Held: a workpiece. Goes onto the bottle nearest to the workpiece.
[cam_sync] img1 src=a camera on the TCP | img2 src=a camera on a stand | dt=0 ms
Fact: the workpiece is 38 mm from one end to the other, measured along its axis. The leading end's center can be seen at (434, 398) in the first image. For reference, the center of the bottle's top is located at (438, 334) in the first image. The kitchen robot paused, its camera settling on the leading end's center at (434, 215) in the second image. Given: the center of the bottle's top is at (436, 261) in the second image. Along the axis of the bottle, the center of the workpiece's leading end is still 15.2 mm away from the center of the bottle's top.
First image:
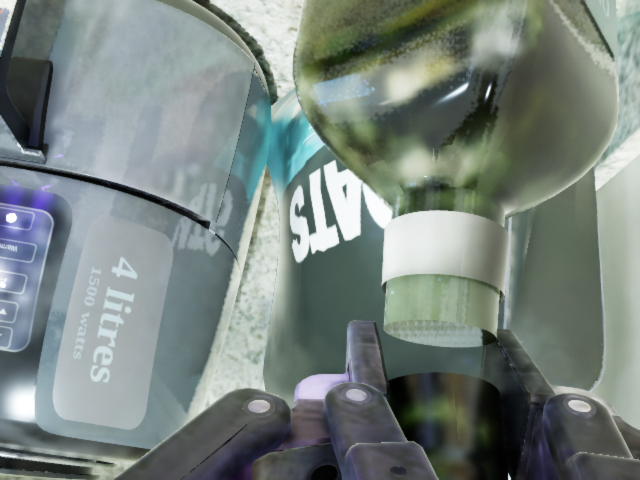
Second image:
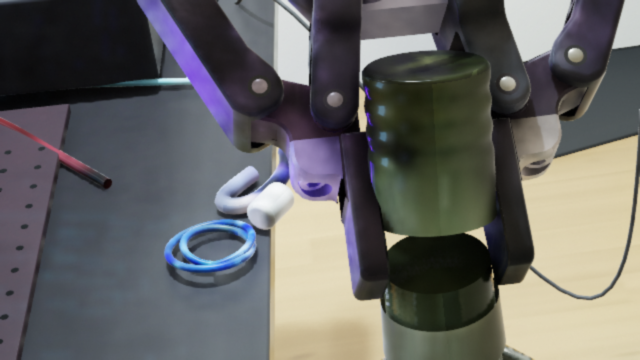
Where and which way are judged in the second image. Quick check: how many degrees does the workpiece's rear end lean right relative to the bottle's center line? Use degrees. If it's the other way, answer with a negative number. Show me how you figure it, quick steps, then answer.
Leading end at (434, 215)
30 mm back along its center line: (427, 96)
If it were straight, that would be at (424, 110)
The difference has a component of 4.9 px right
At about 4.24 px/mm, that's 4.9 / 4.24 = 1.2 mm
Its rear end leans asin(1.2 / 30) = 2° that way, so its leading end points left
Answer: 2
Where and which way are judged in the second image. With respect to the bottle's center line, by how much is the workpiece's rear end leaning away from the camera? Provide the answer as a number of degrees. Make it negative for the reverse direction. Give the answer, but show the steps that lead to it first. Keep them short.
If it were straight, the workpiece would be seen about 56° from end-on
It's seen about 71° from end-on
Its rear end leans 71 - 56 = 15° farther from the camera, so its leading end points closer to the camera
Answer: 15
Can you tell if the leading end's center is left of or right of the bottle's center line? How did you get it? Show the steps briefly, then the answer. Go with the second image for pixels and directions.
Leading end at (434, 215), bottle at (436, 261)
Gap along the axis ≈ 15.2 mm
Pushed straight on, it lands at (439, 265)
Its miss has a component of 2.9 px right
Scale that way ≈ 4.02 px/mm
Offset = 2.9 / 4.02 = 0.7 mm
Answer: right
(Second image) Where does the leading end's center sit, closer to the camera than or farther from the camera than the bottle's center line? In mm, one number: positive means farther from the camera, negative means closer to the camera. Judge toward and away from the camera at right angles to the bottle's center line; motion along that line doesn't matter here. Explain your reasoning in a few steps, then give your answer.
The second image: leading end at (434, 215), bottle at (436, 261)
The first image: leading end at (434, 398), bottle at (438, 334)
Let g be the gap along the axis, d the offset away from the second image's camera, and s the offset to the right in the second image
s ≈ 0.7 mm
In the second image it looks 11.1 mm out along the axis: 0.81 g + 0.59 d = 11.1
In the first image it looks 15.3 mm out along the axis: 0.97 g - 0.22 d + 0.07 s = 15.3
Solving: g = 15.2 mm, d = -2.1 mm
Answer: -2.1
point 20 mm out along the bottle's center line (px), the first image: (433, 418)
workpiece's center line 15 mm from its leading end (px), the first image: (438, 462)
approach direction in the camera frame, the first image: [0.13, -0.93, 0.35]
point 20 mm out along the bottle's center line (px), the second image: (429, 194)
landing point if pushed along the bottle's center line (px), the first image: (438, 336)
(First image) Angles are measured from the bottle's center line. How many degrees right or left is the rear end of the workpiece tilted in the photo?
7° right.
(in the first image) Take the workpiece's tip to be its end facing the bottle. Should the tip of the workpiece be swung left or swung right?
It should be swung right.
